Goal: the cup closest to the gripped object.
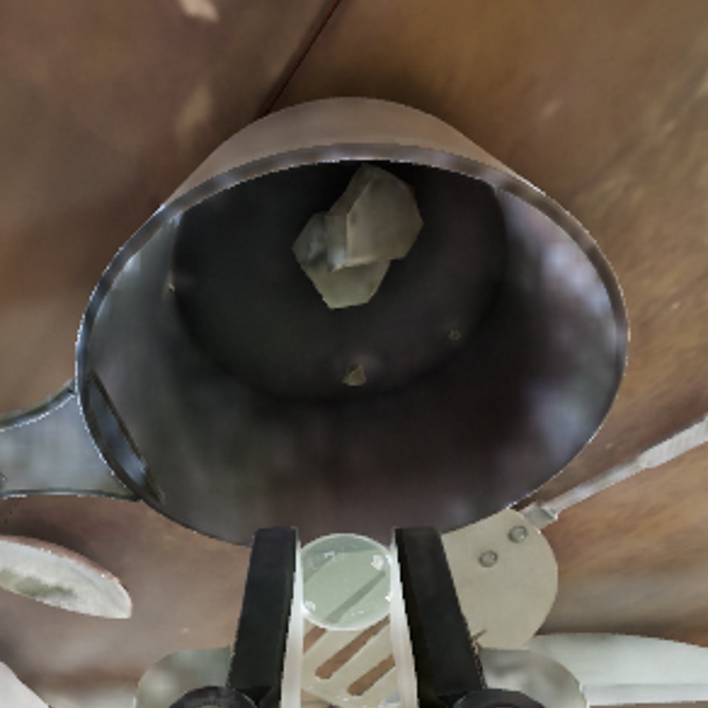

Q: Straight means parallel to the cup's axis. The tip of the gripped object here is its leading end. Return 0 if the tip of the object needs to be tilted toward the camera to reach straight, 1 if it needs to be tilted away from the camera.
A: 0

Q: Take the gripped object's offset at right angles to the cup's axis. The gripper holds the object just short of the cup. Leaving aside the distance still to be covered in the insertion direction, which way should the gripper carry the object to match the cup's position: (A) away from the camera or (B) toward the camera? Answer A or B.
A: B

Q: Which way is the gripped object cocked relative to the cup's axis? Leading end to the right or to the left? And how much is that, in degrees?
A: left, 1°
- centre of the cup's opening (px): (342, 416)
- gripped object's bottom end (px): (343, 569)
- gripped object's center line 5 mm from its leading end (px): (343, 589)
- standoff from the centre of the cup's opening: 20.5 mm
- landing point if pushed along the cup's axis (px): (342, 478)
